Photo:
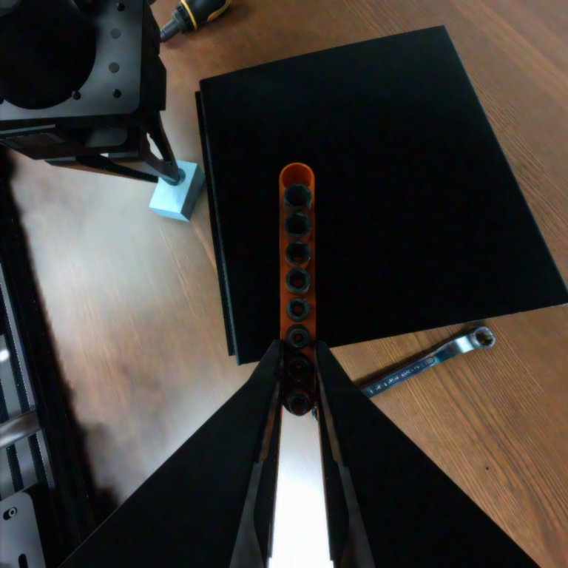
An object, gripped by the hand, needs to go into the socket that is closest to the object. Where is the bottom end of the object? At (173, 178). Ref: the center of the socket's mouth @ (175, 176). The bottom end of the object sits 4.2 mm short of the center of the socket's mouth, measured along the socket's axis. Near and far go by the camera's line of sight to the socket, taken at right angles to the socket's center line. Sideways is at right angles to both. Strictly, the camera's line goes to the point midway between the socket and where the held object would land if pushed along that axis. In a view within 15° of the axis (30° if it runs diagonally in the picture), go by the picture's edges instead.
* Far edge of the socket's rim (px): (170, 170)
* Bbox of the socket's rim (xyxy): [166, 167, 185, 186]
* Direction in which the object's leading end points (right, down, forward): [0.08, 0.09, 0.99]
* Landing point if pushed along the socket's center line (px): (175, 181)
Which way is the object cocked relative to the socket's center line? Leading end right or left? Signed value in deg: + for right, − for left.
4
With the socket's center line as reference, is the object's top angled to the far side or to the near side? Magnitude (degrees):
Near side, 4°
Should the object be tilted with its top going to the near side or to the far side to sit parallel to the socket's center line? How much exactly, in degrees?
Far side, 4°
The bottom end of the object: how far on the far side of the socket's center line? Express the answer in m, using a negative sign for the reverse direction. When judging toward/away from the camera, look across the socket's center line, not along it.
-0.0040
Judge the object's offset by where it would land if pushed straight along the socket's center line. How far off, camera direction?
4.0 mm too close to the camera.
